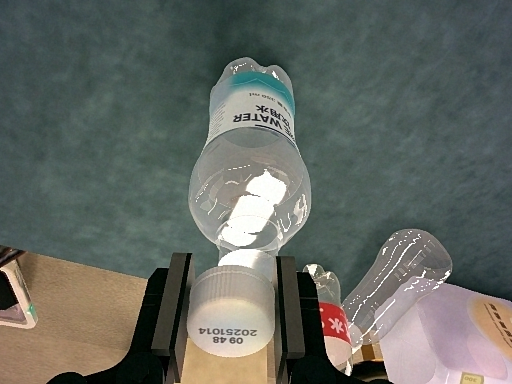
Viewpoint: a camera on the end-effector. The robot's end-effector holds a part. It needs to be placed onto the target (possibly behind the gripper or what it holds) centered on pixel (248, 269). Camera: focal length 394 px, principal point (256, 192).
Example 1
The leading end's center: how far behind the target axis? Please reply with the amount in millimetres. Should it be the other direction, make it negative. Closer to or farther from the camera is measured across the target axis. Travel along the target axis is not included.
-8.1
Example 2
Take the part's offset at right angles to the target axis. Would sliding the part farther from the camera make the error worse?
No
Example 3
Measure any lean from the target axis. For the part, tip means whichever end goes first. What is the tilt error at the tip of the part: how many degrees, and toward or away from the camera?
9° away from the camera
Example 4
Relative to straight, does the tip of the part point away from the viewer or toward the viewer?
away
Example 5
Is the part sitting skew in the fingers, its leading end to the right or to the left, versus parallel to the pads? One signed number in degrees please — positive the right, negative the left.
0
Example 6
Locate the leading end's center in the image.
(232, 296)
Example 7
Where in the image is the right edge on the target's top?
(278, 270)
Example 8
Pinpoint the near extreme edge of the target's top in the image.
(249, 248)
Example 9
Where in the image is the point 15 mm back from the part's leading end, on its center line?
(230, 330)
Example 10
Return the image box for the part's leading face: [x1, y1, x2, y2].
[190, 264, 275, 325]
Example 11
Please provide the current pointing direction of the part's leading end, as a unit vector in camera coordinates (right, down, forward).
[-0.01, -0.51, 0.86]
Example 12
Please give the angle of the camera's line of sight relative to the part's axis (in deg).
46°
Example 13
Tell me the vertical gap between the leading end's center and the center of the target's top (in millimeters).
19.1 mm
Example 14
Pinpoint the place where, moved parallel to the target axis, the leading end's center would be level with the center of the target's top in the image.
(235, 255)
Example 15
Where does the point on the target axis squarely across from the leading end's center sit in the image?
(247, 310)
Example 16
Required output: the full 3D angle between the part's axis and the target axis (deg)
9°
